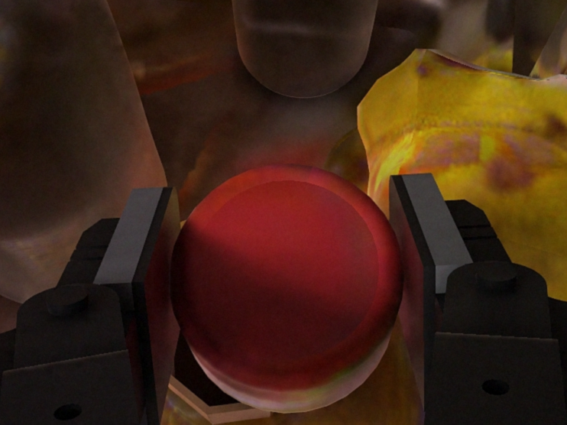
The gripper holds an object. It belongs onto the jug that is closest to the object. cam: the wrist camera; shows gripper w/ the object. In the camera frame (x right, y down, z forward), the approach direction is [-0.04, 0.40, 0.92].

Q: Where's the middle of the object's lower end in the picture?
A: [289, 306]

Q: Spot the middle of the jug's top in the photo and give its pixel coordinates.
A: [231, 335]

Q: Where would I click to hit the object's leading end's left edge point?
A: [184, 305]

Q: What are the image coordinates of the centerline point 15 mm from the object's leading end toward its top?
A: [288, 280]

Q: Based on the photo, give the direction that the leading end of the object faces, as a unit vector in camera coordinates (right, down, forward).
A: [-0.02, 0.44, 0.90]

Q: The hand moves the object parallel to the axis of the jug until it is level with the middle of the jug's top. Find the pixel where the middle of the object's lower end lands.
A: [288, 332]

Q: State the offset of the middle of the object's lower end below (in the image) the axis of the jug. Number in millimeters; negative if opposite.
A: -1

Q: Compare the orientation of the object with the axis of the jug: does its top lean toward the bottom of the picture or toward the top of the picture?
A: Up

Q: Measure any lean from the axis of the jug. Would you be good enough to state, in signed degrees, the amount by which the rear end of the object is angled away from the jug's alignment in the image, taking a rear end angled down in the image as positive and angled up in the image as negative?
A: -2°

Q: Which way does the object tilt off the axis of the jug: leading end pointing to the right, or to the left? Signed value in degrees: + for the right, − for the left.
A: 1

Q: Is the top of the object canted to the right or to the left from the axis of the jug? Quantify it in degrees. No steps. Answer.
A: 1 degree left

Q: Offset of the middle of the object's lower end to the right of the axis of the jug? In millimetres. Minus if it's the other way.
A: 11

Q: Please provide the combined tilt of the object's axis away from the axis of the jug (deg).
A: 3
